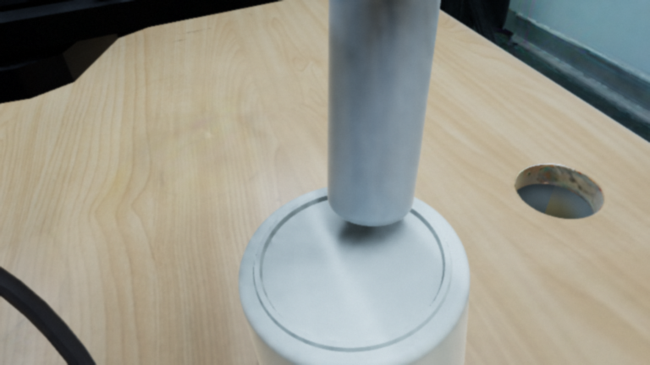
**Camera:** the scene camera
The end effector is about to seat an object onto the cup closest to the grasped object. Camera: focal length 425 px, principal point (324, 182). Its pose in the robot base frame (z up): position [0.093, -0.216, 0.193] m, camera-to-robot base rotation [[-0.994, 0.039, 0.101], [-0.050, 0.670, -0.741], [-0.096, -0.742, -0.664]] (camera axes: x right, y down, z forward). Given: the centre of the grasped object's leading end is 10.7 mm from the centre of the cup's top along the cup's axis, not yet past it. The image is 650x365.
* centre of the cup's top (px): (350, 258)
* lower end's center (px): (369, 202)
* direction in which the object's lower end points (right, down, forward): [0.00, 0.84, 0.54]
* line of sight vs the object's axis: 55 degrees
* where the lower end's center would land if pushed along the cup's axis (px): (370, 227)
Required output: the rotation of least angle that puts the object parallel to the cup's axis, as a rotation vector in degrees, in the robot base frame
[-9, 5, 0]
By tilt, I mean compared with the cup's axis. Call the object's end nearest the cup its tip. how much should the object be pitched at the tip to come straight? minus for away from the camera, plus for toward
-9°
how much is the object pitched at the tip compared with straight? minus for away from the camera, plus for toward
+9°
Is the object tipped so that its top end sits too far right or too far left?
right
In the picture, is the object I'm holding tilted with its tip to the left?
Yes
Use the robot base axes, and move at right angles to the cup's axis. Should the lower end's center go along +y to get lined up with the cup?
yes
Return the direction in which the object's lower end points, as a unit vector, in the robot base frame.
[0.09, 0.16, -0.98]
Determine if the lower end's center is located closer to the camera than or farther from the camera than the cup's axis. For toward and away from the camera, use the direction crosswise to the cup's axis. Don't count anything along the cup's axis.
farther
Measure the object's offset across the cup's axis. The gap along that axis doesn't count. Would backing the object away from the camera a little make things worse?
Yes
